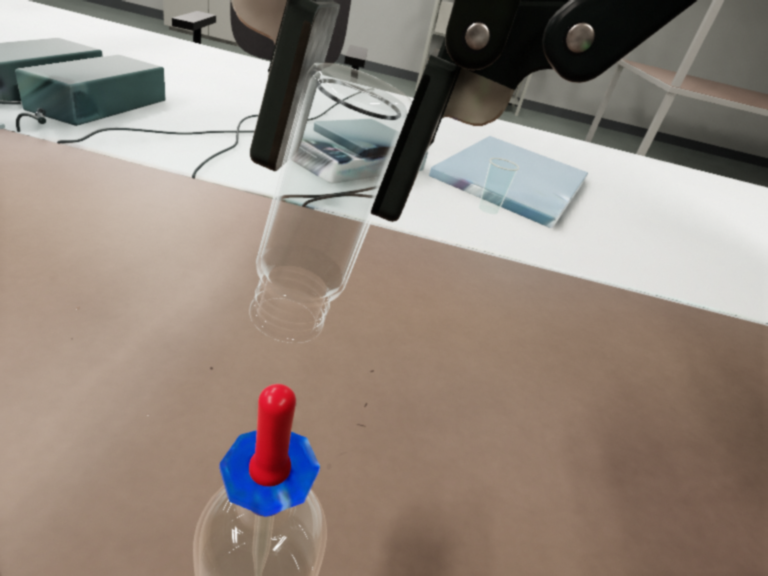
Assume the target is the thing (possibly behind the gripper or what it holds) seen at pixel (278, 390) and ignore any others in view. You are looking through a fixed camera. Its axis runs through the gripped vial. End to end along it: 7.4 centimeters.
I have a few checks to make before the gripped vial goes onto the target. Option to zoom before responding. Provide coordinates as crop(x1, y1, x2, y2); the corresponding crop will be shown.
crop(170, 200, 430, 460)
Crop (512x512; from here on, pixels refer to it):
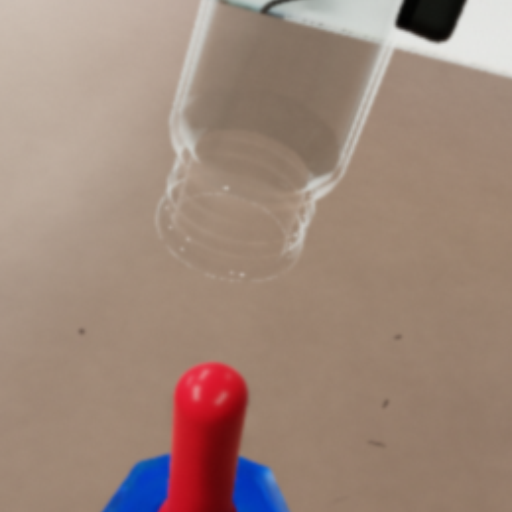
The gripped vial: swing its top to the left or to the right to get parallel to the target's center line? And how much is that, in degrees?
9 deg left
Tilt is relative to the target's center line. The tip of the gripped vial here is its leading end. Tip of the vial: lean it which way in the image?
Right
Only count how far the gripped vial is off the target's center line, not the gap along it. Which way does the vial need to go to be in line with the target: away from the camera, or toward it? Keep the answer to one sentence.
It needs to go toward the camera.
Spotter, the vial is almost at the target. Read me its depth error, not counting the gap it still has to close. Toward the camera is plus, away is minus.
-5 mm
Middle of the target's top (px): (213, 375)
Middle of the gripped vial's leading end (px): (229, 233)
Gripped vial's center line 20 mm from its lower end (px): (262, 133)
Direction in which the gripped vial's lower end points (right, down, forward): [-0.35, 0.78, 0.52]
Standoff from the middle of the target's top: 28 mm
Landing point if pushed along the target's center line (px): (215, 355)
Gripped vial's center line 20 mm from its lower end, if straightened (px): (240, 128)
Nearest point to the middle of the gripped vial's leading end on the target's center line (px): (227, 252)
